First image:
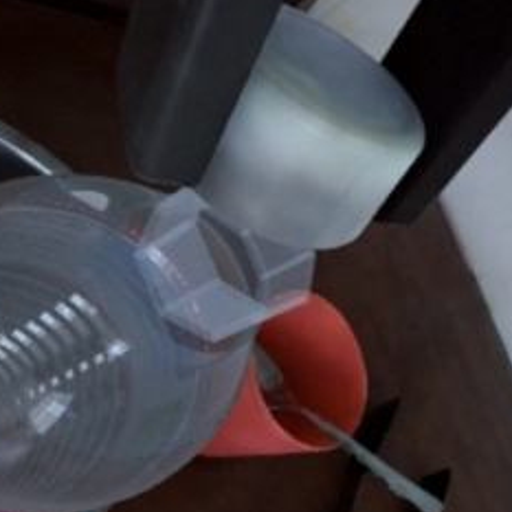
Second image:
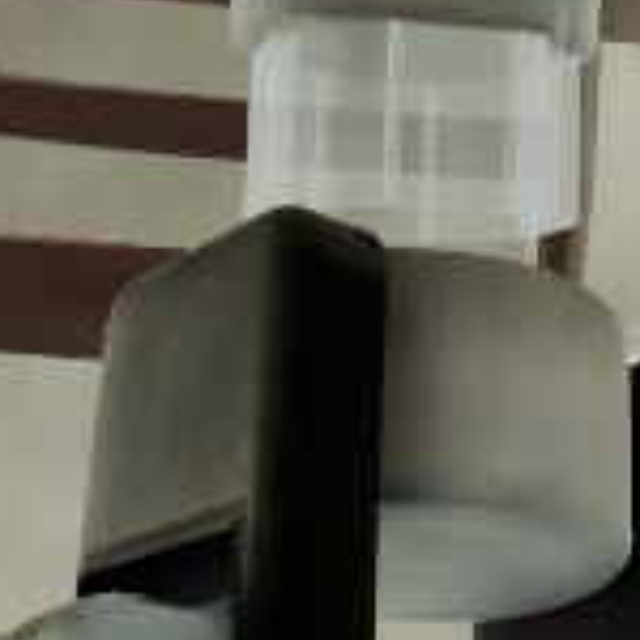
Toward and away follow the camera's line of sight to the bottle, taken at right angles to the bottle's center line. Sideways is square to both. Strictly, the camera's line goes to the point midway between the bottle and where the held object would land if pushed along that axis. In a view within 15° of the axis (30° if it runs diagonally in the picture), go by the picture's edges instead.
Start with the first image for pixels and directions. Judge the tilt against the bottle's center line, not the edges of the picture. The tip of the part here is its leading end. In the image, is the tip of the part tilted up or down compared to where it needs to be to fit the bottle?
down
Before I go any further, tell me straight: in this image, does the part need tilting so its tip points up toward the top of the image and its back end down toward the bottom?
Yes
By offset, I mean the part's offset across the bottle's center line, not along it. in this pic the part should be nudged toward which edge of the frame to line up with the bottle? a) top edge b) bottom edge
b
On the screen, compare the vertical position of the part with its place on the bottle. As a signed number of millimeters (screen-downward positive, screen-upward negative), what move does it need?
+7.6 mm
